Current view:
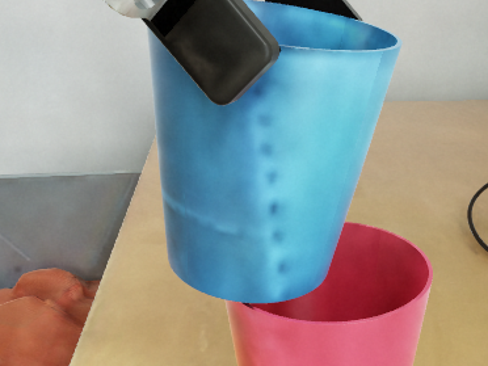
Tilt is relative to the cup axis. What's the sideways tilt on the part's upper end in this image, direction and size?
Right, 8°
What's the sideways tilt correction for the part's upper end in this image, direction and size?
Left, 8°
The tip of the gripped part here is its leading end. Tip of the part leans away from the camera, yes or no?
Yes
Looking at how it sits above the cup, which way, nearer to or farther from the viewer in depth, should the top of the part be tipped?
Away from the viewer
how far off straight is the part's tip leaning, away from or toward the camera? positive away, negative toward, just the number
+2°
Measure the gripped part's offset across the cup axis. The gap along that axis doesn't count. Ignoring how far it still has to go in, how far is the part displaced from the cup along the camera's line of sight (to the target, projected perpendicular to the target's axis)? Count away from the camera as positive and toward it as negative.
-2 mm
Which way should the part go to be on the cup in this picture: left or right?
right
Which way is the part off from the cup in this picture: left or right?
left
